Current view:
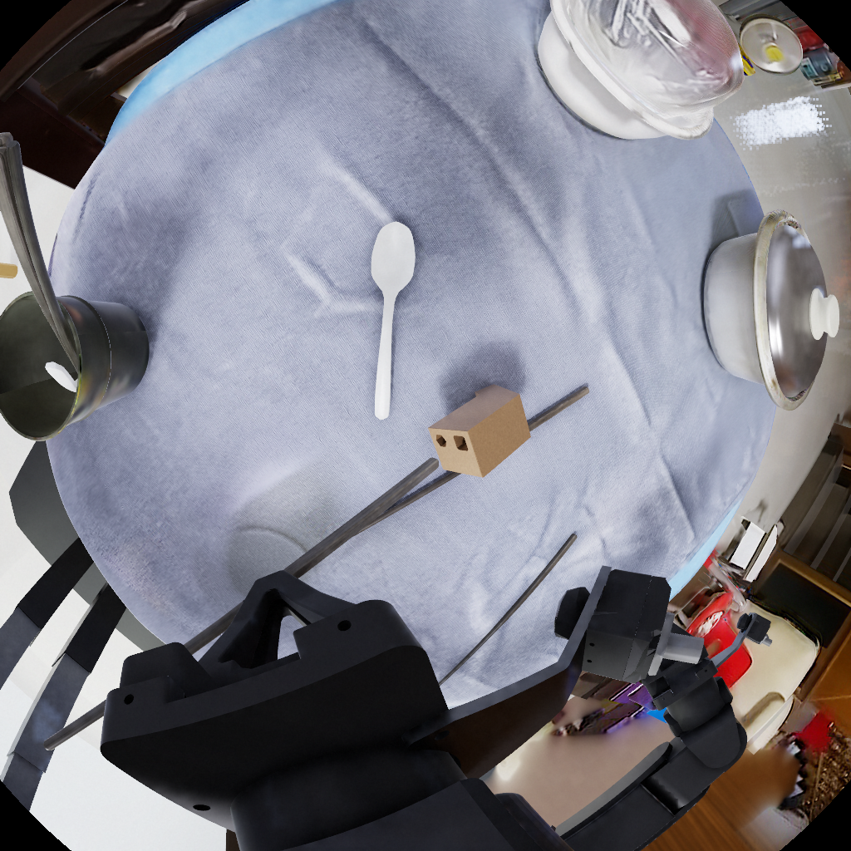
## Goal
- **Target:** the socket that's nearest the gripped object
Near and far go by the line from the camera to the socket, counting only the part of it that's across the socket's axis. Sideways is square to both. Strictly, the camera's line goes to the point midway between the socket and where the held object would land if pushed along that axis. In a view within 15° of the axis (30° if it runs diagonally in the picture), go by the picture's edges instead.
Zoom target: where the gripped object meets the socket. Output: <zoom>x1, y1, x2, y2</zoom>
<zoom>380, 390, 510, 520</zoom>
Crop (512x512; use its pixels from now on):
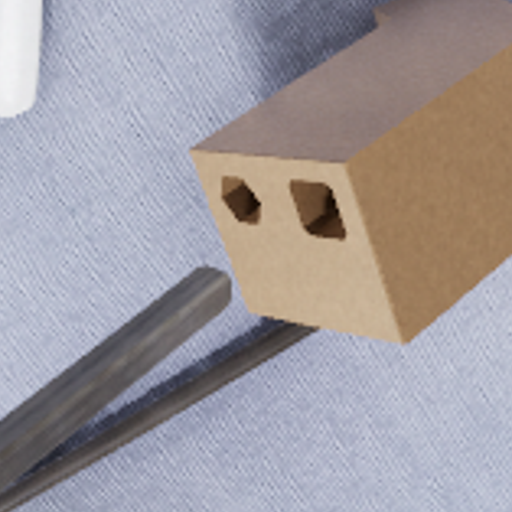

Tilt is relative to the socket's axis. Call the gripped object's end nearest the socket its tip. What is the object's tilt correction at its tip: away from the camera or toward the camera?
The tip needs 12° toward the camera.

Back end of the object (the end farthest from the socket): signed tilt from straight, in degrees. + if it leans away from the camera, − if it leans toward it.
-12°

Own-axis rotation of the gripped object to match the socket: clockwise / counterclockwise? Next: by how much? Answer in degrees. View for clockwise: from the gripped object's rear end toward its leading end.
Hard to tell from this view: somewhere between 5° clockwise and 31° counterclockwise. I'd look again from closer, or from another side.

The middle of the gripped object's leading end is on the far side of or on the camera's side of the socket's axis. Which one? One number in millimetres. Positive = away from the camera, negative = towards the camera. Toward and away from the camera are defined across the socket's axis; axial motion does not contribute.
-7

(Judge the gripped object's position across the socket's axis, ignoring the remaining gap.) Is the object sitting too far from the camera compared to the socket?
No

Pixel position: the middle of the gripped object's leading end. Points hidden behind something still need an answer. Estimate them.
(220, 280)

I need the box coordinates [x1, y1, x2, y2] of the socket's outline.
[285, 178, 349, 241]

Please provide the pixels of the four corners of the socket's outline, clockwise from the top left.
(285, 178), (330, 183), (349, 241), (305, 235)

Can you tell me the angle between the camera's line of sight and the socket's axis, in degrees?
55

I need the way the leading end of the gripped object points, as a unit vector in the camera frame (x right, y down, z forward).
[0.59, -0.40, 0.70]

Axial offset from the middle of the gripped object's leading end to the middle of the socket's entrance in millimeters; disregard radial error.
27 mm

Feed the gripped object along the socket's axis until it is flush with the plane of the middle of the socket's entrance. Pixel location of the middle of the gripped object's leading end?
(337, 196)
